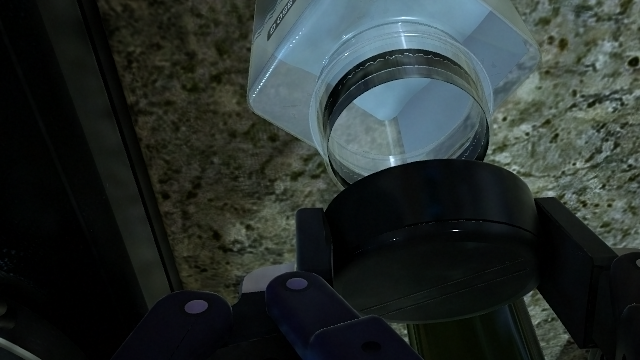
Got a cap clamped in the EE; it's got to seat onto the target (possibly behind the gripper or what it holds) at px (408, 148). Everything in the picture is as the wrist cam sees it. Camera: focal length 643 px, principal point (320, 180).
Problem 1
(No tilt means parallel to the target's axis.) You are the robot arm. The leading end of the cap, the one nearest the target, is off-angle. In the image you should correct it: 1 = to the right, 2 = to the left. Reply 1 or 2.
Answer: 2
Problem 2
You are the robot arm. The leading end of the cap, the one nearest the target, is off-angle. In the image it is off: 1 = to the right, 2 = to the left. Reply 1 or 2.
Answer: 1
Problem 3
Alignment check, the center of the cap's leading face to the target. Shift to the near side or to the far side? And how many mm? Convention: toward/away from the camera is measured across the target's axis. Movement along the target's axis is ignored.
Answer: 6.0 mm to the near side
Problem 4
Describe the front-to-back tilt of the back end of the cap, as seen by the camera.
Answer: Leaning away from the camera
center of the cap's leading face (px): (425, 217)
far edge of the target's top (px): (423, 209)
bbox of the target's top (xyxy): [322, 72, 494, 211]
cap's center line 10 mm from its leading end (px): (430, 251)
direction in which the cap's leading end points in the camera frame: [-0.05, -0.84, 0.54]
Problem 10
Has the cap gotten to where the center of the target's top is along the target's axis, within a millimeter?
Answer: no
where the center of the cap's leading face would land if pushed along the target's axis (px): (412, 163)
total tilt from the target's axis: 17 degrees
